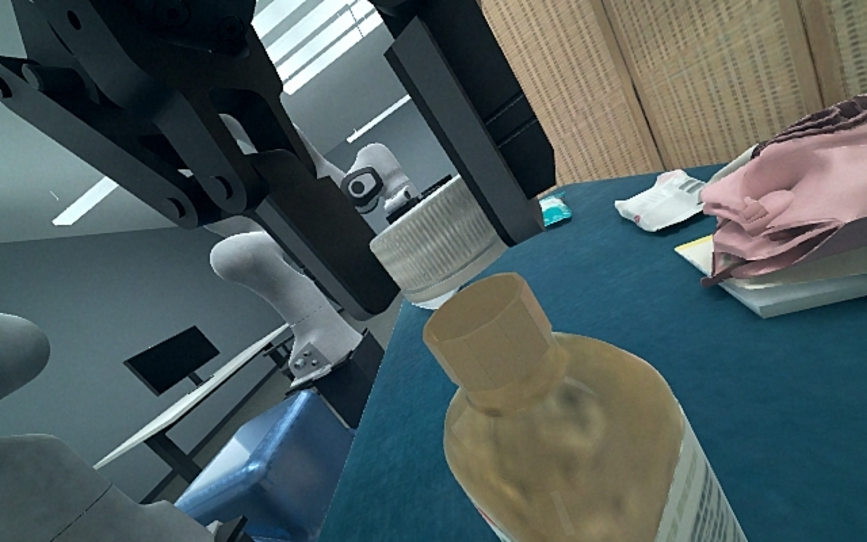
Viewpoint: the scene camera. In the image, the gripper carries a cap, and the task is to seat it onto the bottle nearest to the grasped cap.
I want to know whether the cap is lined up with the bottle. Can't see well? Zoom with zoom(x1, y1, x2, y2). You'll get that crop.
zoom(370, 130, 590, 350)
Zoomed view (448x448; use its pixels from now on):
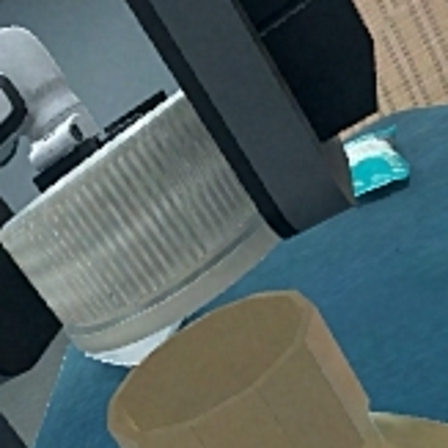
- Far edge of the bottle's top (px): (186, 324)
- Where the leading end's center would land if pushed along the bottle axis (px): (227, 331)
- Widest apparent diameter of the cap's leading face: 282 px
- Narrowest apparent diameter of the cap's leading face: 77 px
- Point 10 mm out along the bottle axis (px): (165, 297)
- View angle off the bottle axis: 68°
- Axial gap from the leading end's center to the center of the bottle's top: 11.9 mm
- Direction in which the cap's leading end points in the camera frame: [0.58, 0.77, 0.25]

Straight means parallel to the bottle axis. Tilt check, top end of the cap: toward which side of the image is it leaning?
Left

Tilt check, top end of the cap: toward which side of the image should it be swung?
Right
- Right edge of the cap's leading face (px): (298, 179)

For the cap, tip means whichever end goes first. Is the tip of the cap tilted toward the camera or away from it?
away

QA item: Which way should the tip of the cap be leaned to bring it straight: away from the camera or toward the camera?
The tip should be leaned 3° toward the camera.
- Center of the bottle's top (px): (203, 357)
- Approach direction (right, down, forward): [0.54, 0.82, 0.20]

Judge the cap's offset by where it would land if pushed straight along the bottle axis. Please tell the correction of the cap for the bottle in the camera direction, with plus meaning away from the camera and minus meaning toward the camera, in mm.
-3.8 mm

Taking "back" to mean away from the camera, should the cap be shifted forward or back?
forward
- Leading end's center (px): (184, 262)
